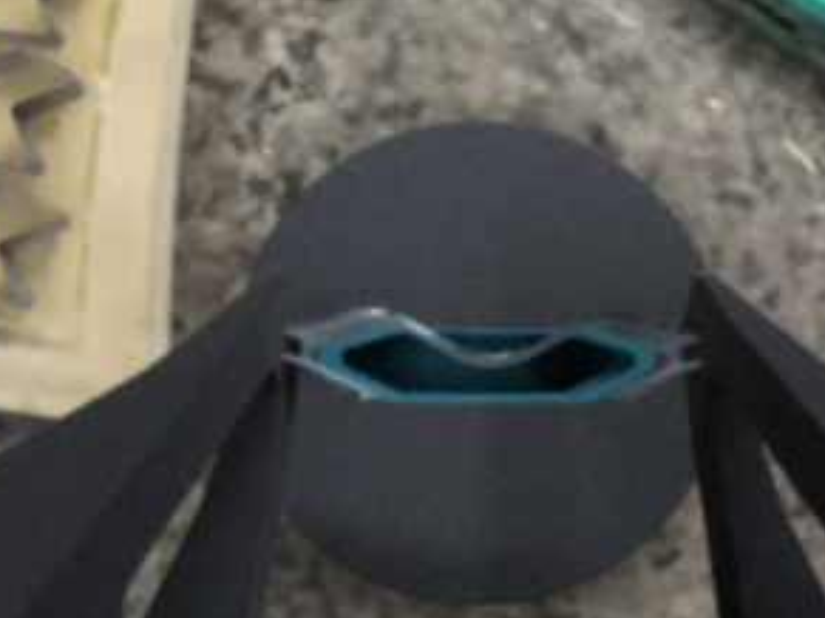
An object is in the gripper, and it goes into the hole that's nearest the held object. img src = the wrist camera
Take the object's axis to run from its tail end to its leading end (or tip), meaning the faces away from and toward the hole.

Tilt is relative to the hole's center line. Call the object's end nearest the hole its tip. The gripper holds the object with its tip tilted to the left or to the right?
The tip is tilted to the right.
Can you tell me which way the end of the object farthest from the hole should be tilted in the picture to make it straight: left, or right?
Right
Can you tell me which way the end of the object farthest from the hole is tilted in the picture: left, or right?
Left
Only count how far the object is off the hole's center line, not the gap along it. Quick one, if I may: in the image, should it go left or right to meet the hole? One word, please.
right
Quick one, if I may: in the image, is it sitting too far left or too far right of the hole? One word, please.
left
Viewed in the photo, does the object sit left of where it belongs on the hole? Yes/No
Yes
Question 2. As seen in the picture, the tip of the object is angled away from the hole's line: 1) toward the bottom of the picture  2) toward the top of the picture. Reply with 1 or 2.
1
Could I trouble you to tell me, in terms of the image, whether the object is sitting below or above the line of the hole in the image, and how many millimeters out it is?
Above, 1.4 mm
